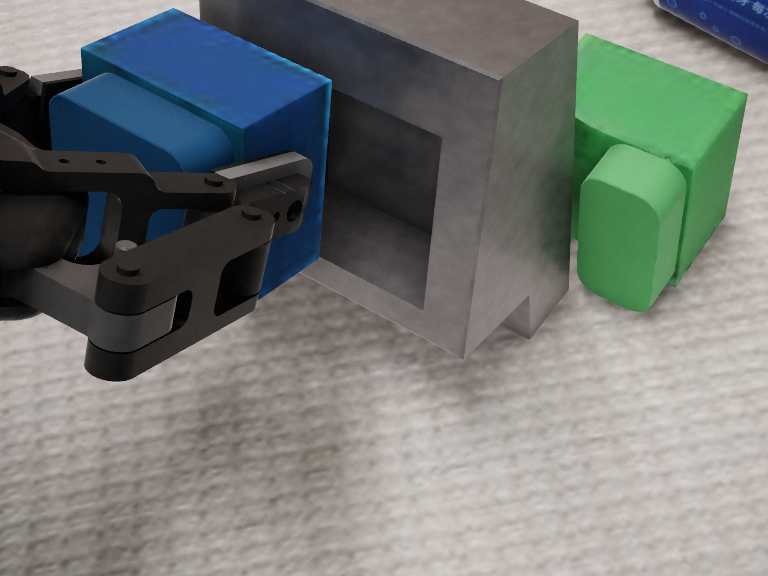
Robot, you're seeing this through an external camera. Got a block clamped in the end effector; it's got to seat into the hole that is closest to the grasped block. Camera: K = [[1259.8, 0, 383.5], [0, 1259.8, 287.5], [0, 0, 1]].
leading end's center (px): (247, 134)
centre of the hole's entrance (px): (346, 187)
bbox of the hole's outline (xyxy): [266, 58, 442, 310]
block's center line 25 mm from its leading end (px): (191, 166)
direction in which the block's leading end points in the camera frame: [0.60, -0.45, 0.66]
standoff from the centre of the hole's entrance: 11.2 mm
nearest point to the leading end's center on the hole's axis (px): (324, 203)
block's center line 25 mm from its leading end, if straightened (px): (192, 170)
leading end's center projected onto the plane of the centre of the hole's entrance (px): (270, 119)
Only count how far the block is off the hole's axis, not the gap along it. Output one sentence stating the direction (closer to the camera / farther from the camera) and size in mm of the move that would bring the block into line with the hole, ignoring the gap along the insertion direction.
Move it 11.5 mm closer to the camera.
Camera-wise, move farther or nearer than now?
Nearer
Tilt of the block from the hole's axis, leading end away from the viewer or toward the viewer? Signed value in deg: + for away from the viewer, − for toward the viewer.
2
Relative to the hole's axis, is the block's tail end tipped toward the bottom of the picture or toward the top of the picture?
up
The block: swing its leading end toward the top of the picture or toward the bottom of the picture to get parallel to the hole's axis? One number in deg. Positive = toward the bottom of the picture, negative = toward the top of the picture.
-3
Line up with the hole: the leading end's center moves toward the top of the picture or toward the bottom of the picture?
down
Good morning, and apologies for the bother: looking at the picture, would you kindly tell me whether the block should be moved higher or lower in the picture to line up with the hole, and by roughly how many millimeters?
Lower, by 30.7 mm
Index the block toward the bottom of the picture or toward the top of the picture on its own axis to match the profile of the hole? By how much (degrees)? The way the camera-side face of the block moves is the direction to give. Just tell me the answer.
0 degrees
